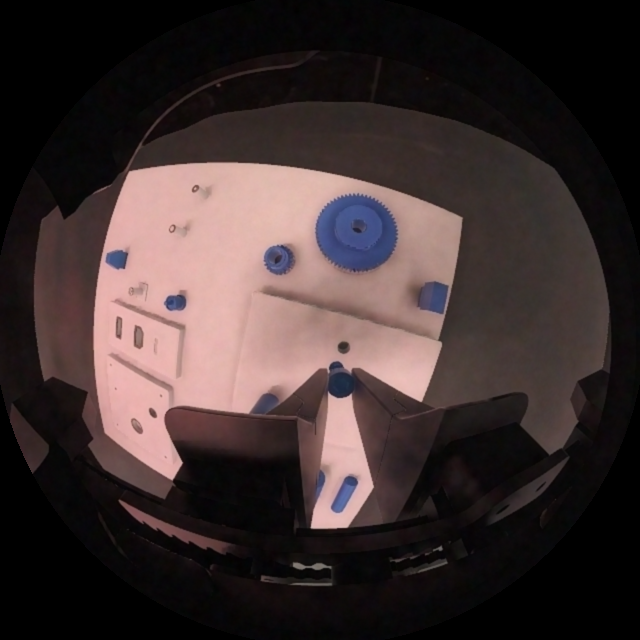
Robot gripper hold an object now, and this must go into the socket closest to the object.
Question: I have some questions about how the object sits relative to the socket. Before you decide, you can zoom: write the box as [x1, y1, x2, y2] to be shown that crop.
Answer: [280, 320, 380, 420]
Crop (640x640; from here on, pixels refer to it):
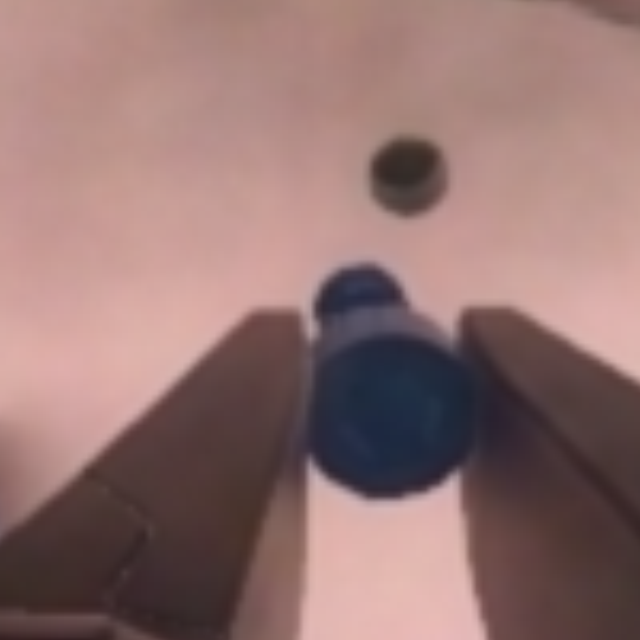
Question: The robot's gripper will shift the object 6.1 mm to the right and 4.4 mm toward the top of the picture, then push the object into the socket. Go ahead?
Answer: No. Swing the object's back end 4° to the left, pivoting on its leading end. Then make that move, and slide it straight in.
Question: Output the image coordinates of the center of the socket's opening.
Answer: [408, 177]
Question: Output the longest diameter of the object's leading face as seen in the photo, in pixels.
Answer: 93 px
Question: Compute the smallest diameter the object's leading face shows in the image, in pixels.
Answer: 87 px
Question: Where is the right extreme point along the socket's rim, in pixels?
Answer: [449, 177]
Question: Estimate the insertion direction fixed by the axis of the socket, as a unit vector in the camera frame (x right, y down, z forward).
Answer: [0.05, -0.09, 0.99]
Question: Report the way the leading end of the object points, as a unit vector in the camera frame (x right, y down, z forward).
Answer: [-0.01, -0.08, 1.00]
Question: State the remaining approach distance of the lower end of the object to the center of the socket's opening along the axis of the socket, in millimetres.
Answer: Can't tell exactly from nearly end-on: probably 26 to 43 mm. A side view would settle it.
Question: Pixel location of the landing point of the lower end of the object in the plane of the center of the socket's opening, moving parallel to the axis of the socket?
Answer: [353, 215]
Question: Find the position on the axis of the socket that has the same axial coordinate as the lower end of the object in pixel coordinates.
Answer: [429, 259]
